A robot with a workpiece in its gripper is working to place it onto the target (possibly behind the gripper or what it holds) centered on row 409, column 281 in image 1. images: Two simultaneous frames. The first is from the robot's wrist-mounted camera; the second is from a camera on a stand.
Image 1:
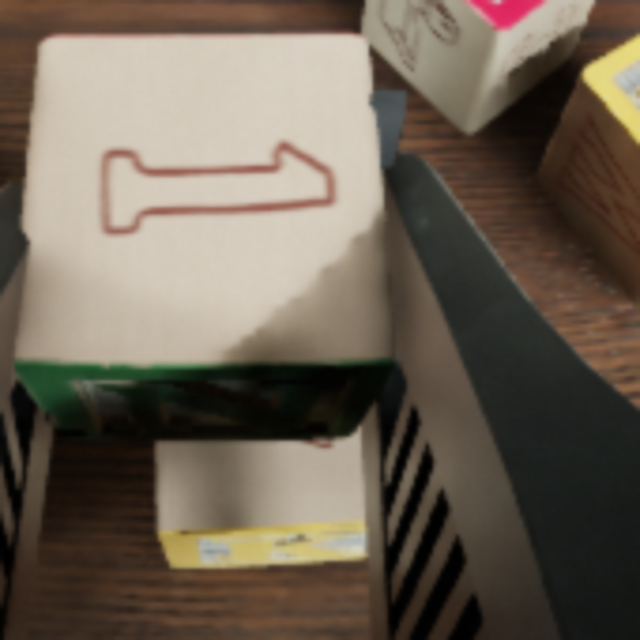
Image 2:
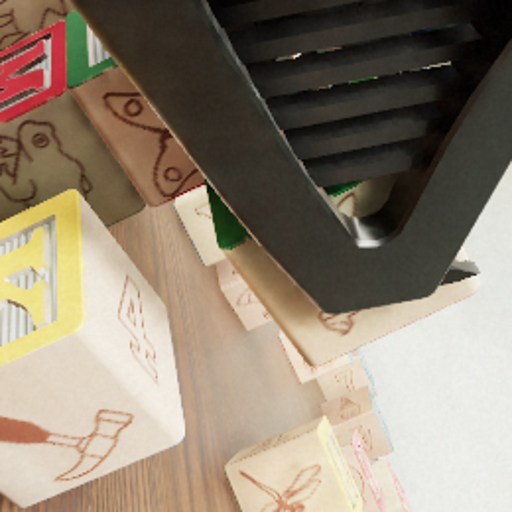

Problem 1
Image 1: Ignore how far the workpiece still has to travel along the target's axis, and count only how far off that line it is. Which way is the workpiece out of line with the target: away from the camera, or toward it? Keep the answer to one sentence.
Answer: It is out of line away from the camera.

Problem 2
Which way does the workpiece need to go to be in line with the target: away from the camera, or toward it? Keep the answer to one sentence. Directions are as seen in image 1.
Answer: It needs to go toward the camera.

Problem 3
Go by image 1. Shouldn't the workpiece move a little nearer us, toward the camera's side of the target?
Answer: Yes

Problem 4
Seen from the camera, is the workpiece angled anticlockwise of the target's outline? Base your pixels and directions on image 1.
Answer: No

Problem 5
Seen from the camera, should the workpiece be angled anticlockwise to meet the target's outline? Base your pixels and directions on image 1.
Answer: Yes

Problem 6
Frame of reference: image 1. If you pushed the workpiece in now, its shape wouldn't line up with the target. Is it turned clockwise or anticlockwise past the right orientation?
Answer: It's turned clockwise past it.

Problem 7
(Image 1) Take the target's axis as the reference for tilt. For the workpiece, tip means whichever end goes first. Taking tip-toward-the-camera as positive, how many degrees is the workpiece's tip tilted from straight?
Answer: -4.0 degrees

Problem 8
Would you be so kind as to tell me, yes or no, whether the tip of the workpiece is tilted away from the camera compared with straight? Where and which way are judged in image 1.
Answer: Yes

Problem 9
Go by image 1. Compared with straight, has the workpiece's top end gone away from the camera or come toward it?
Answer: Toward

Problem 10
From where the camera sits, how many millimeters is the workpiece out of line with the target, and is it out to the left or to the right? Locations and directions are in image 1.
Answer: 8.7 mm, to the left

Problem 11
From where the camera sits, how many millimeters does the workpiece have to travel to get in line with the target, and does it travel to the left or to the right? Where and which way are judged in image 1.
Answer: 8.7 mm, to the right

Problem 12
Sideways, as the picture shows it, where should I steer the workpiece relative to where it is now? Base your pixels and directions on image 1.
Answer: Further right
